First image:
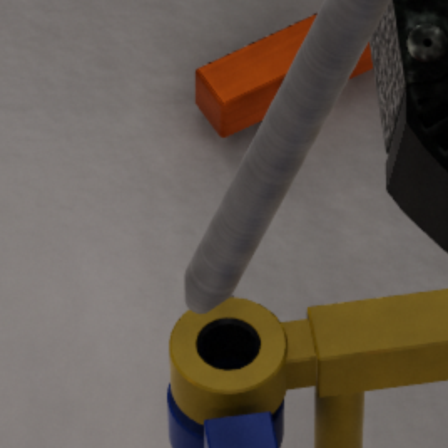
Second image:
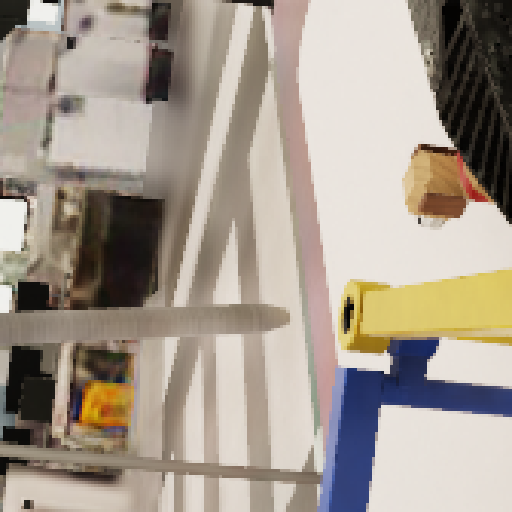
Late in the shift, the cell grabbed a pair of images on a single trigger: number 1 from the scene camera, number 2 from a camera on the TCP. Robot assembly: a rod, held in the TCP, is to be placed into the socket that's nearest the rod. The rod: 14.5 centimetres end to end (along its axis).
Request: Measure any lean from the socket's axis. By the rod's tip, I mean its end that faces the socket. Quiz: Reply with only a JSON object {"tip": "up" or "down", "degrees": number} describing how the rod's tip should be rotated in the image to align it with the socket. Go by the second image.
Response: {"tip": "down", "degrees": 8}

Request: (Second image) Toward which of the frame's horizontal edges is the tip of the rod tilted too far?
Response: Toward the top edge

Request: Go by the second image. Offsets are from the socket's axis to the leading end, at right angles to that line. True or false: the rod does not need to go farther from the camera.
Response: True

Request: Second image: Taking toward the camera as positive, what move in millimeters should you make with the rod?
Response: 3.5 mm

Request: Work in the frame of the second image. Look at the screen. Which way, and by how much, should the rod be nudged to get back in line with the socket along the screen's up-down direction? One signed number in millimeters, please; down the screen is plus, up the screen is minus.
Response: -1.9 mm

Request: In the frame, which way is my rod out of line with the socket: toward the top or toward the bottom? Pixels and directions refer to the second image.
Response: bottom

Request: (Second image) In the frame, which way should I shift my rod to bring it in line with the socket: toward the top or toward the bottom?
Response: top

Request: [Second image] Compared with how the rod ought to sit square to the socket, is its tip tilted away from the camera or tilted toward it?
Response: Away from the camera

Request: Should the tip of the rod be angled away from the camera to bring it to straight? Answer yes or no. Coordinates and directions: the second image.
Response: no

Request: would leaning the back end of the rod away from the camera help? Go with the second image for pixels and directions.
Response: yes
